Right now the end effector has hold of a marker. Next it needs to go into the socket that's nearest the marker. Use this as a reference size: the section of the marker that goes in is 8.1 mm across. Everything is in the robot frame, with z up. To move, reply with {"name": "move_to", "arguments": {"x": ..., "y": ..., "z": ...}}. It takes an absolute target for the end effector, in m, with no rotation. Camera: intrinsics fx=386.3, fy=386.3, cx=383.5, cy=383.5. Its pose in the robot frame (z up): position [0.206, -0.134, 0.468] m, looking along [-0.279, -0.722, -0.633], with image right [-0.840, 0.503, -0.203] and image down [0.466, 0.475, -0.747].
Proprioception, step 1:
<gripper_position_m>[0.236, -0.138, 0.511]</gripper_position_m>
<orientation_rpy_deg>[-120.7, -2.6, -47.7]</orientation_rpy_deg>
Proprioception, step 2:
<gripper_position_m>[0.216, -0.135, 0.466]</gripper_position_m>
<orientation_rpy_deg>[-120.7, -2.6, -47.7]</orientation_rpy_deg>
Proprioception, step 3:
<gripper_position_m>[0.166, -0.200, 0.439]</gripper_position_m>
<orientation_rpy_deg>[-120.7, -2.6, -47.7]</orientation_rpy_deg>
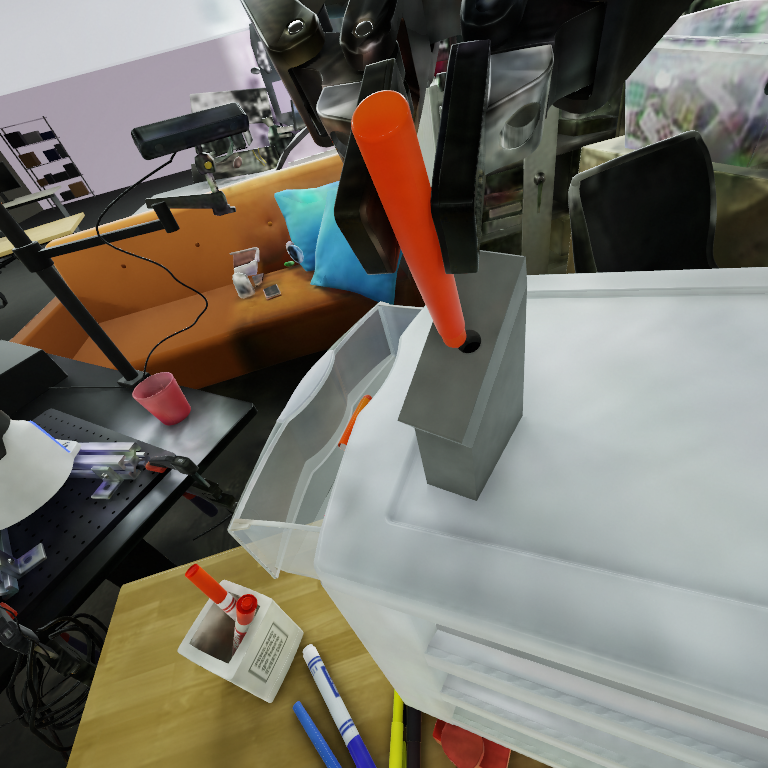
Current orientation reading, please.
[-120.7, -2.6, -47.7]

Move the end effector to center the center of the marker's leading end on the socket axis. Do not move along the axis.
{"name": "move_to", "arguments": {"x": 0.162, "y": -0.198, "z": 0.440}}
